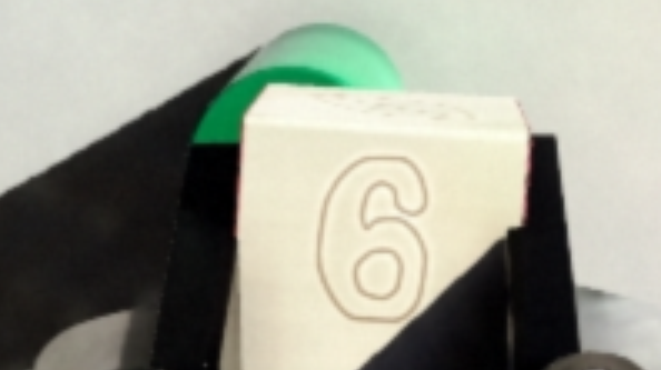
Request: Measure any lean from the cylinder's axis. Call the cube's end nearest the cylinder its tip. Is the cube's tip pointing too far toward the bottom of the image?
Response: Yes
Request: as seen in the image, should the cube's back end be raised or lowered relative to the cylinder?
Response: it should be lowered.
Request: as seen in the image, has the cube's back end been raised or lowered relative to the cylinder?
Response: it's been raised.
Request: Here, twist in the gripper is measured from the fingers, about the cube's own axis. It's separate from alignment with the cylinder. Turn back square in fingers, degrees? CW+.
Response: -5°
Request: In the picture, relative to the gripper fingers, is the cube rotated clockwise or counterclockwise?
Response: It's rotated clockwise.
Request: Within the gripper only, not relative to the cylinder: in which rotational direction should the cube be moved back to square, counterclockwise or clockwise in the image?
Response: Counterclockwise
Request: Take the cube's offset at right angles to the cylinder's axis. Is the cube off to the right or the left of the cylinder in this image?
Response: The right
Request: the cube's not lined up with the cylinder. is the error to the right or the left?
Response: to the right
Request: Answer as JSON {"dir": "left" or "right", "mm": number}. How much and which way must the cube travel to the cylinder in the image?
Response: {"dir": "left", "mm": 14}
